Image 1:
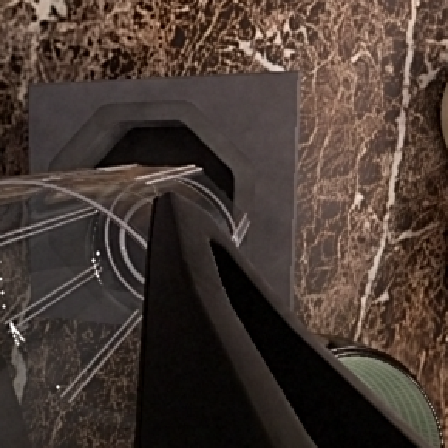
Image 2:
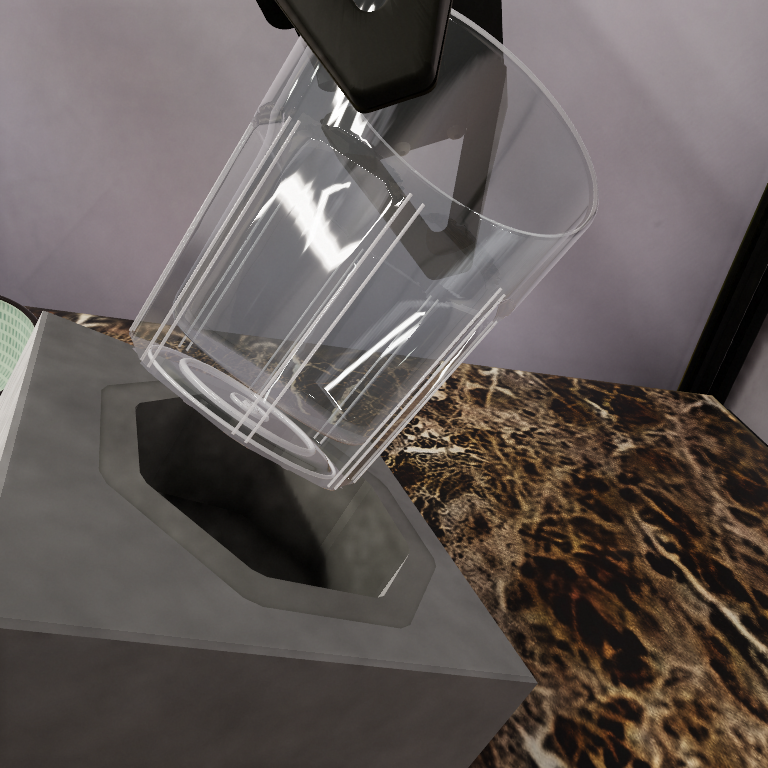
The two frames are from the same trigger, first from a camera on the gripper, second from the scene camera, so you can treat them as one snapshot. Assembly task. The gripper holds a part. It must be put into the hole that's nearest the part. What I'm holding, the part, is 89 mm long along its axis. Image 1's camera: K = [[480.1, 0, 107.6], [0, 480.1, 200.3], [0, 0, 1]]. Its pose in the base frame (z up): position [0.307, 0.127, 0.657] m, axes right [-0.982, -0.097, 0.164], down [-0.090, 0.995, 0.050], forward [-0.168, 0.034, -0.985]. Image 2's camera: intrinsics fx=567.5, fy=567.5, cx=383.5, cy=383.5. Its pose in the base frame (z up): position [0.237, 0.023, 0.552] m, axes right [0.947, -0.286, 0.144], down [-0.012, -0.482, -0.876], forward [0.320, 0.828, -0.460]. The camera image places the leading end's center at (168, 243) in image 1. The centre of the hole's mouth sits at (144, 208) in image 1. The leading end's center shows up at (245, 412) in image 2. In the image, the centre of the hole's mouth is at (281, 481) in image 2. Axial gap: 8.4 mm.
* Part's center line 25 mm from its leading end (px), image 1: (143, 264)
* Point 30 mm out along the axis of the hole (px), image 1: (124, 216)
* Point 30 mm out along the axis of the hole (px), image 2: (344, 382)
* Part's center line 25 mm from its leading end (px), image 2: (304, 333)
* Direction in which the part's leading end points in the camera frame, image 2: [-0.59, 0.81, -0.01]
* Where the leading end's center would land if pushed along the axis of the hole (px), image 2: (229, 439)
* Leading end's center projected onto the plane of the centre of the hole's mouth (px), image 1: (172, 240)

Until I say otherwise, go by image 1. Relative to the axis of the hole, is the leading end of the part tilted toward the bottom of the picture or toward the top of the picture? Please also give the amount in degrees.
8° up

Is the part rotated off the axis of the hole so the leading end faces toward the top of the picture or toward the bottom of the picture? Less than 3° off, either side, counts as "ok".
Up

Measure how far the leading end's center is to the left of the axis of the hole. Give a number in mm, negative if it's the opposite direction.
-11.9

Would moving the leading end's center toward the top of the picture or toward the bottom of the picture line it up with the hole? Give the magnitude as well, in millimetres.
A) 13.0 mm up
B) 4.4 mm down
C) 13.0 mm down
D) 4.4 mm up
A

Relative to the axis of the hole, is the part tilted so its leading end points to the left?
No

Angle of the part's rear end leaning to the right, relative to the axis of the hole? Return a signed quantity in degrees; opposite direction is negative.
-9
